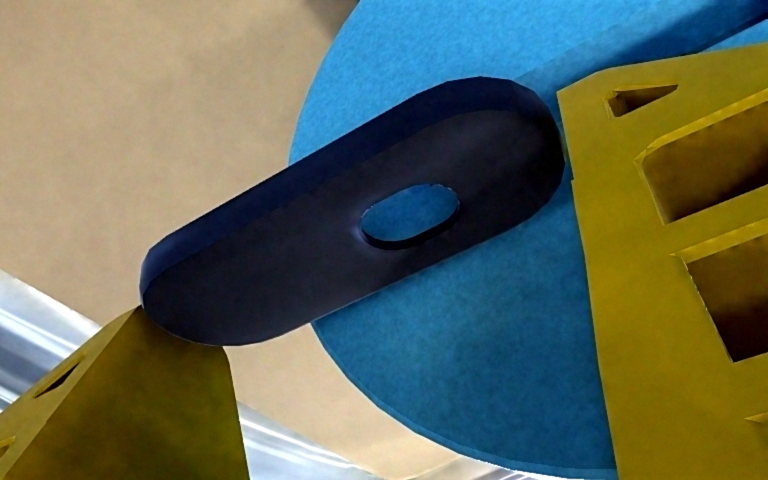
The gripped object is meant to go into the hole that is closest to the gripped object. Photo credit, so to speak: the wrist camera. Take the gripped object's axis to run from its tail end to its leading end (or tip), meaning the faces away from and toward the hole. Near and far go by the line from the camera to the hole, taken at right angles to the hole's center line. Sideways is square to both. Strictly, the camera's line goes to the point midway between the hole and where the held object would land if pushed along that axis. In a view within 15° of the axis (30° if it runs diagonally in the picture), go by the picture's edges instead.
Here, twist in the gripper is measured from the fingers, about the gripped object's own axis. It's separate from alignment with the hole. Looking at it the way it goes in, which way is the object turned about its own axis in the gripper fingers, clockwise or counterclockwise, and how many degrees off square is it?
2.2° counterclockwise

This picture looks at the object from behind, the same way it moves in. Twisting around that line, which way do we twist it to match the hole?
Clockwise.

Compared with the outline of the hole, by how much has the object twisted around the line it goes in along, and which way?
Anticlockwise, 2.5°.

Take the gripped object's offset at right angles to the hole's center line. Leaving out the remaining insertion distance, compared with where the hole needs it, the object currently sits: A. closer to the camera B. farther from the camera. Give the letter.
A

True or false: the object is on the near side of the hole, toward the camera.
True

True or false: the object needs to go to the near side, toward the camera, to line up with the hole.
False

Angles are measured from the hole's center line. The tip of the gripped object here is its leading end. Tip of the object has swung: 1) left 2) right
1

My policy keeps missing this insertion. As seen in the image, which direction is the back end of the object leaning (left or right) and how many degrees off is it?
Right, 3.6 degrees

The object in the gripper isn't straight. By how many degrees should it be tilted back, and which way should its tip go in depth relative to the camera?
3.8°, tip away from the camera

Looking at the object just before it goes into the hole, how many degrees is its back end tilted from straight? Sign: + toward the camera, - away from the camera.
-3.8°

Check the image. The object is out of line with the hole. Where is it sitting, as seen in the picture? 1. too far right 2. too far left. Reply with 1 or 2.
2

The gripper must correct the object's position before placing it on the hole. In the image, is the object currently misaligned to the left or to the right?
To the left
